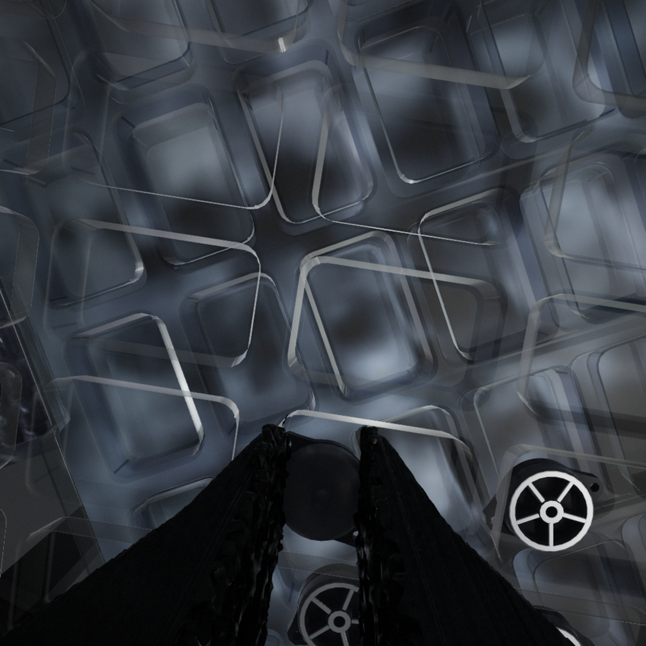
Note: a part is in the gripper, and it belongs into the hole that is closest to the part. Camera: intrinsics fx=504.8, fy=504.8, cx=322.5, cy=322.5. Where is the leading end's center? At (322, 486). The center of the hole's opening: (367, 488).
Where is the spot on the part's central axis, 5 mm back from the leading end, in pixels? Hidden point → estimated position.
(321, 493)
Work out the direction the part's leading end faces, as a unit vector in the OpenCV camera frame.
[0.02, 0.03, 1.00]
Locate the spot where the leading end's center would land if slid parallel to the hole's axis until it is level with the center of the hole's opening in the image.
(322, 483)
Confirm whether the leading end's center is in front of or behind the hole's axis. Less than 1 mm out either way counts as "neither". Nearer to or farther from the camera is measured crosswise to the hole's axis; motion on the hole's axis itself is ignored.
In front
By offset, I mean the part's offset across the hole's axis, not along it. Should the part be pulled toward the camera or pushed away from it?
pushed
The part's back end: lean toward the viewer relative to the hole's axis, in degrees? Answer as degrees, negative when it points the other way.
5
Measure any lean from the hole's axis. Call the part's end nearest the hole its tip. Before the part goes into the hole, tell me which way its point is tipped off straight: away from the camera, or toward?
Away
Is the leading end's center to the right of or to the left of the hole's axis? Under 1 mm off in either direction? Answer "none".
Left
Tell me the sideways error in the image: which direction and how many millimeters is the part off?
Left, 9.4 mm
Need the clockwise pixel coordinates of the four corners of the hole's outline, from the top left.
(277, 410), (479, 442), (457, 565), (258, 534)
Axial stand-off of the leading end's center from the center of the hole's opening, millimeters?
1.5 mm
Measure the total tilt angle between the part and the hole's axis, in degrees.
5°
